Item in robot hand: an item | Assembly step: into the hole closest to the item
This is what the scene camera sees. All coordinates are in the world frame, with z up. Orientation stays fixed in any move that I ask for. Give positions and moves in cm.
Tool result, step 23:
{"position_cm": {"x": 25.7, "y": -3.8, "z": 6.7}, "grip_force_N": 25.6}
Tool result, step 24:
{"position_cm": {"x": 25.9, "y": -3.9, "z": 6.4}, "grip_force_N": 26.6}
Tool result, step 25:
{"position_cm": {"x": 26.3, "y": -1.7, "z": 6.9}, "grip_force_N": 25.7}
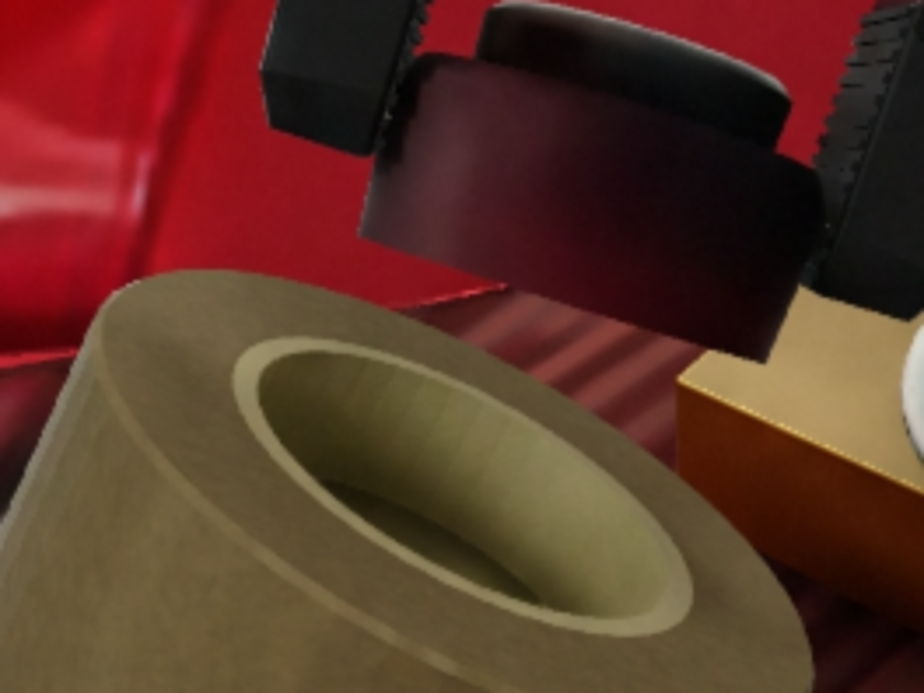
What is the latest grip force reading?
25.7 N
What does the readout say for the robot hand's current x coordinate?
26.3 cm
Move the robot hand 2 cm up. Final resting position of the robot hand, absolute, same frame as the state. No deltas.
{"x": 26.3, "y": -1.7, "z": 8.9}
